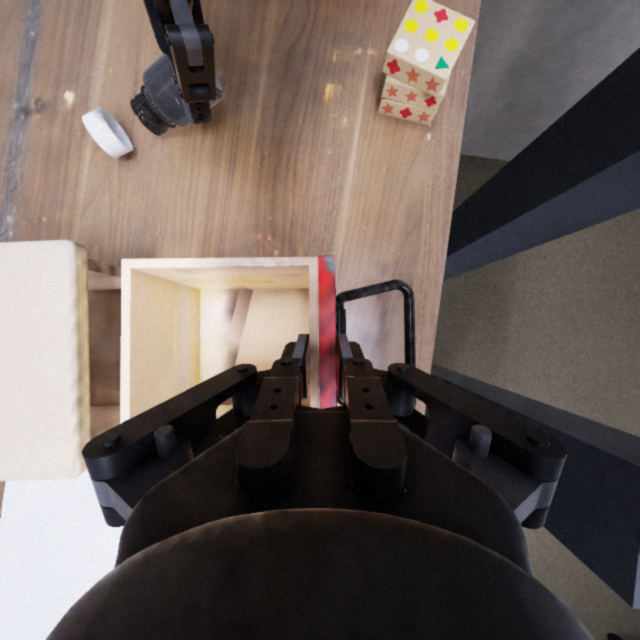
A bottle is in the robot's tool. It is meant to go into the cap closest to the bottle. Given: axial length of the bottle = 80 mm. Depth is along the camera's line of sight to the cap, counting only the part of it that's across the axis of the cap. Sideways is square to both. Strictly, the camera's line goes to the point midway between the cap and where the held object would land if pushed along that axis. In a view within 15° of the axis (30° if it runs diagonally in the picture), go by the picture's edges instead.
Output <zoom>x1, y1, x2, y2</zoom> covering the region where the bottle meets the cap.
<zoom>50, 30, 210, 190</zoom>
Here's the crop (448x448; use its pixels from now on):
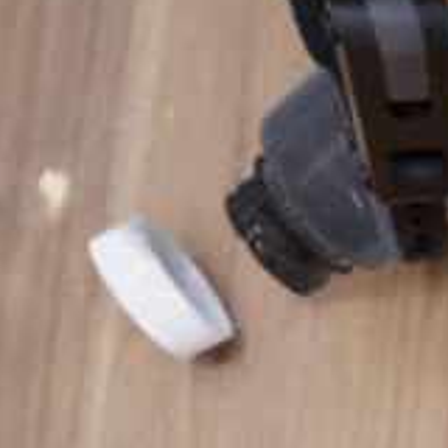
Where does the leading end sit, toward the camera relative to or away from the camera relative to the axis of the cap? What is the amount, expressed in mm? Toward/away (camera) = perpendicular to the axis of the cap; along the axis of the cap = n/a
Can't tell exactly from this view: somewhere between 2.0 mm toward and 13.0 mm away. I'd look again from closer, or from another side.
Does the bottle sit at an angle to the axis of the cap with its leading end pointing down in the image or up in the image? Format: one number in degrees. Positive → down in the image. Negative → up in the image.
9.2
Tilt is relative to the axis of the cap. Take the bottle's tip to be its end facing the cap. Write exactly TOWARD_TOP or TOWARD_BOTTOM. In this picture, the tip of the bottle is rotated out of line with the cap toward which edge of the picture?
TOWARD_BOTTOM
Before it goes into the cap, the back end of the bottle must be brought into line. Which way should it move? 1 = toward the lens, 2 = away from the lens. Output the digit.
2
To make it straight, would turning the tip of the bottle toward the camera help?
Yes
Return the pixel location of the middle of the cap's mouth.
(188, 279)
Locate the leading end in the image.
(270, 247)
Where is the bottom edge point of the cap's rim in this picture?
(228, 332)
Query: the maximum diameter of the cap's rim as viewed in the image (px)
139 px
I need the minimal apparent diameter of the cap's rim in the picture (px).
26 px
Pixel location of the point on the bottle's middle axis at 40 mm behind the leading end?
(351, 178)
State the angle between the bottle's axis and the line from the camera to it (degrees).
63.8°
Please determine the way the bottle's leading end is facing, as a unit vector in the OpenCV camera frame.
[-0.89, 0.35, 0.31]
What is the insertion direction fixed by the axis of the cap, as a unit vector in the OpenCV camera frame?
[-0.90, 0.44, 0.01]
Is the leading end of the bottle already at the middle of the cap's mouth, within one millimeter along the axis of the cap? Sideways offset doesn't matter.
No
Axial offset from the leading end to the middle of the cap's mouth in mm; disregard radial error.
29.6 mm
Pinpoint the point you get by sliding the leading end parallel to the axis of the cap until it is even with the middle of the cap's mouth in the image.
(196, 284)
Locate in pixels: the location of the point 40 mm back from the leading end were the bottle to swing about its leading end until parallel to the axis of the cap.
(372, 197)
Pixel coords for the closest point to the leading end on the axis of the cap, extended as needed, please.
(264, 241)
